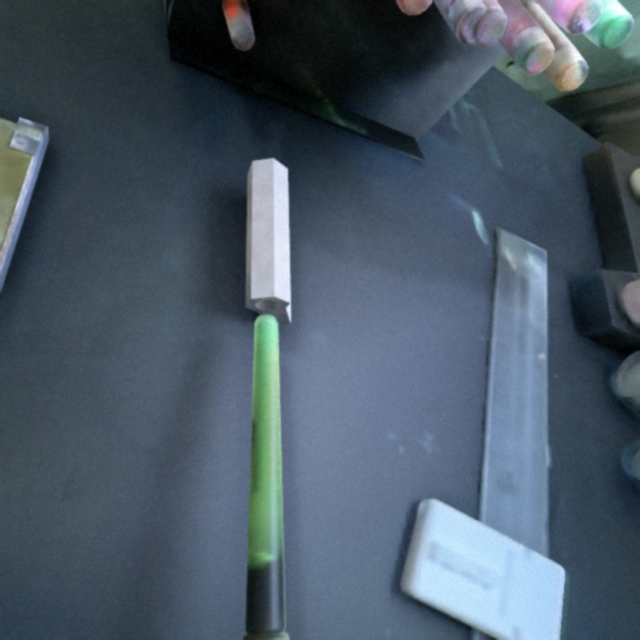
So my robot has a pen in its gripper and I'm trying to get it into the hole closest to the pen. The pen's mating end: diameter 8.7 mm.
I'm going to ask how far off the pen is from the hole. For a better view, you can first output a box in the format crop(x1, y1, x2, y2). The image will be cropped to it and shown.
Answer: crop(170, 260, 320, 410)
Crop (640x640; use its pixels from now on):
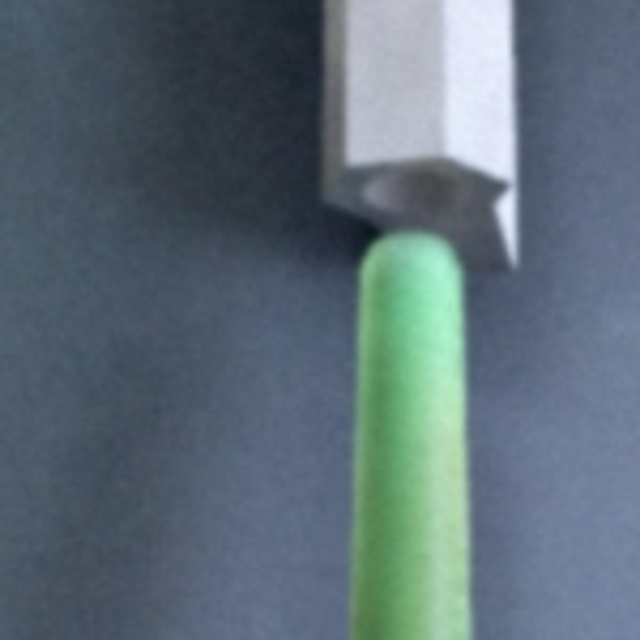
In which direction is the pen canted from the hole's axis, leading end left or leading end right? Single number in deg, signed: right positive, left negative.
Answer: +0.3
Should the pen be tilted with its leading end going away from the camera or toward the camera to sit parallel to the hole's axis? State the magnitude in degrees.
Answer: 10.1° toward
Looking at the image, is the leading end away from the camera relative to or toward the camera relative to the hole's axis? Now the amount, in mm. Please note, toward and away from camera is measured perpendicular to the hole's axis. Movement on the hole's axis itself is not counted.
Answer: 3.2 mm toward
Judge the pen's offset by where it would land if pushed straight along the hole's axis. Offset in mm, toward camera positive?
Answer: 3.2 mm
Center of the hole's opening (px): (418,193)
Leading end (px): (411,247)
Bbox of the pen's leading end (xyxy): [365, 223, 457, 270]
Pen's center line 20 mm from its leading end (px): (410,472)
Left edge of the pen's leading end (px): (364,247)
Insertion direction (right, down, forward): [-0.04, -0.94, 0.35]
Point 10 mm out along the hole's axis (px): (418,305)
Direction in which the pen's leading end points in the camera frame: [-0.06, -0.86, 0.51]
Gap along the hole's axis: 6.1 mm
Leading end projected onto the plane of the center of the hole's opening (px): (411,178)
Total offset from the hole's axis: 3.2 mm
